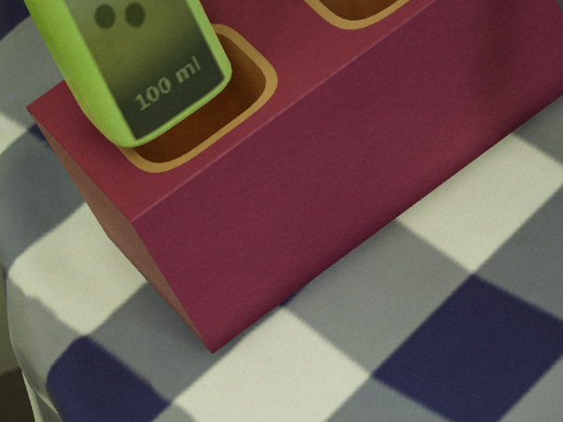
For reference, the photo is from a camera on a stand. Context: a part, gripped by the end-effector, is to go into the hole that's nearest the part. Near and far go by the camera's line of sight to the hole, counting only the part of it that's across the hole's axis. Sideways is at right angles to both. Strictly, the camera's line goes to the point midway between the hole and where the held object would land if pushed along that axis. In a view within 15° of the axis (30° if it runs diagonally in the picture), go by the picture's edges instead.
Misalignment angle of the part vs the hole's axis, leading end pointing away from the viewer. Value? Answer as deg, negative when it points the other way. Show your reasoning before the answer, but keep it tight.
Leading end at (157, 90)
20 mm back along its center line: (128, 37)
If it were straight, that would be at (128, 40)
The difference has a component of 2.7 px away from the viewer
At about 2.26 px/mm, that's 2.7 / 2.26 = 1.2 mm
Its upper end leans asin(1.2 / 20) = 3° that way, so its leading end points toward the viewer
=> -3

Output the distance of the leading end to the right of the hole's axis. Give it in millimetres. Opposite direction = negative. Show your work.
Leading end at (157, 90), hole at (185, 96)
Gap along the axis ≈ 3.1 mm
Pushed straight in, it lands at (161, 98)
Its miss has a component of 21.4 px to the left
Scale that way ≈ 3.63 px/mm
Offset = 21.4 / 3.63 = 5.9 mm
=> -5.9

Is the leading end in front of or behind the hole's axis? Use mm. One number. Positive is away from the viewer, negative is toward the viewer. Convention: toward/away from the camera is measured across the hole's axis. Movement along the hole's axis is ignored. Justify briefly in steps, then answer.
Leading end at (157, 90), hole at (185, 96)
Gap along the axis ≈ 3.1 mm
Pushed straight in, it lands at (161, 98)
Its miss has a component of 10.9 px away from the viewer
Scale that way ≈ 2.29 px/mm
Offset = 10.9 / 2.29 = 4.8 mm
=> 4.8
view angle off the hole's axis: 51°
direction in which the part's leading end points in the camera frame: [0.36, 0.68, 0.64]
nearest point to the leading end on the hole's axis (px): (181, 89)
